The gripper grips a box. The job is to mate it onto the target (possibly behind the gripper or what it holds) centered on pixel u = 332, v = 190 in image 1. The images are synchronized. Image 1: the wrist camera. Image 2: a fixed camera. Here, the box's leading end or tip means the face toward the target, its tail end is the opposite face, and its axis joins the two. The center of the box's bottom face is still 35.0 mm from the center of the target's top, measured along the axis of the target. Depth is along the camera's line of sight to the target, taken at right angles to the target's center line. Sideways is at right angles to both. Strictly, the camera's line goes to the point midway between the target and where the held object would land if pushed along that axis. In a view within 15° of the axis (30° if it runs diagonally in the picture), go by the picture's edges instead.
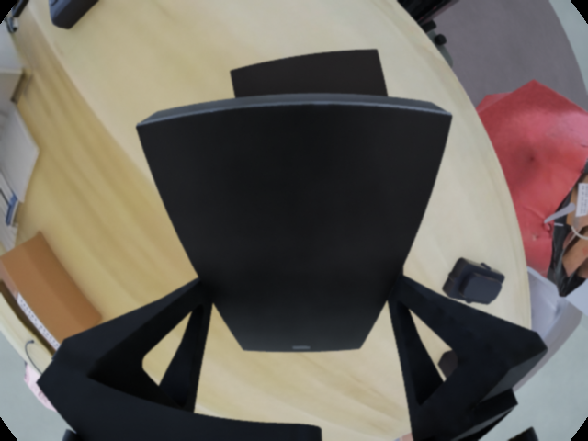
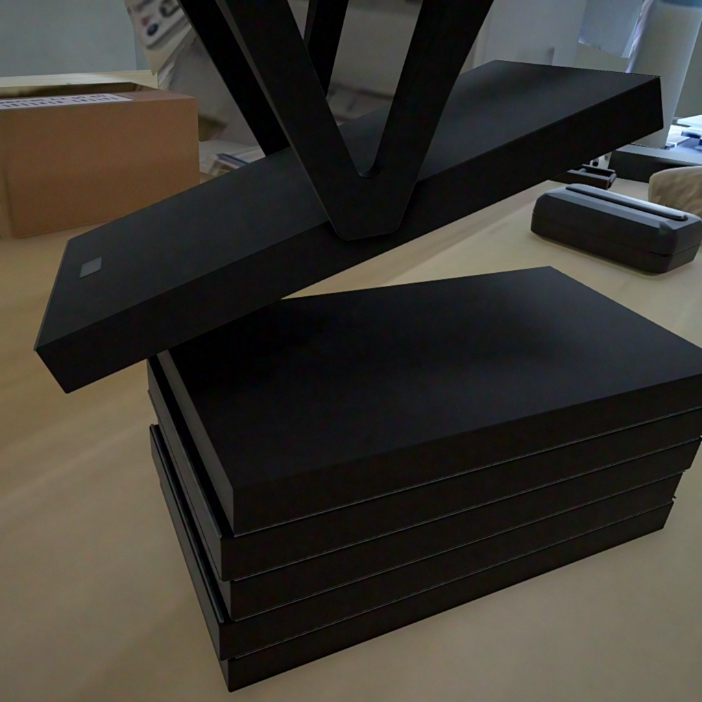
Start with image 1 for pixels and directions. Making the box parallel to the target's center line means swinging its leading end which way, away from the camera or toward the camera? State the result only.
away

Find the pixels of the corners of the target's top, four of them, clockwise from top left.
(228, 69), (377, 47), (403, 288), (287, 314)

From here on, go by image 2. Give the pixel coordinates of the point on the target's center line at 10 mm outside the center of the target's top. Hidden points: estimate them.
(448, 311)

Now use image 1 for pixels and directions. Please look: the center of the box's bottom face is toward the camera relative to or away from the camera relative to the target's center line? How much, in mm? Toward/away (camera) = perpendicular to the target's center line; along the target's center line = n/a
away, 23.6 mm

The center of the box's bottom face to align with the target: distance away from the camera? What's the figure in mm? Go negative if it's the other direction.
-23.6

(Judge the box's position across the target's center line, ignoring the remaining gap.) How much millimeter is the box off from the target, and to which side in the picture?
31.9 mm to the left

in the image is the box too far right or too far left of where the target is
too far left

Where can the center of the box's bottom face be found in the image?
(299, 272)

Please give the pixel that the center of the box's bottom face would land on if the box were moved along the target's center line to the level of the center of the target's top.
(296, 244)

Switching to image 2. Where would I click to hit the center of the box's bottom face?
(333, 211)

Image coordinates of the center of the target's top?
(444, 340)

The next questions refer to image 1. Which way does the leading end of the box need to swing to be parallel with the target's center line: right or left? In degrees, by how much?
left, 10°

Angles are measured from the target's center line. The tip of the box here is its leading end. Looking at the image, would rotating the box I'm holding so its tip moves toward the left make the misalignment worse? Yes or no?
No

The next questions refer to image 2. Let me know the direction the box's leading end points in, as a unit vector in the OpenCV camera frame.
[0.32, 0.80, 0.51]

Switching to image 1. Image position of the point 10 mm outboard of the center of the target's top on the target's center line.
(336, 194)

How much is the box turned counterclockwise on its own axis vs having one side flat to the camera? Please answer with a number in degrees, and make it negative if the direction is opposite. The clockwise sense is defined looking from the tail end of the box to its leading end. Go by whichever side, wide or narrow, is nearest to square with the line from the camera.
+1

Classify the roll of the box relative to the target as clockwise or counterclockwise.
clockwise

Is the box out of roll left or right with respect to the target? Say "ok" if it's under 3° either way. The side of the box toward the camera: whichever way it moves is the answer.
right

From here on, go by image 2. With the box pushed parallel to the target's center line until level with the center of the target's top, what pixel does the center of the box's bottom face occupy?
(326, 315)

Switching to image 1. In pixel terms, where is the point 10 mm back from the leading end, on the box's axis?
(299, 290)
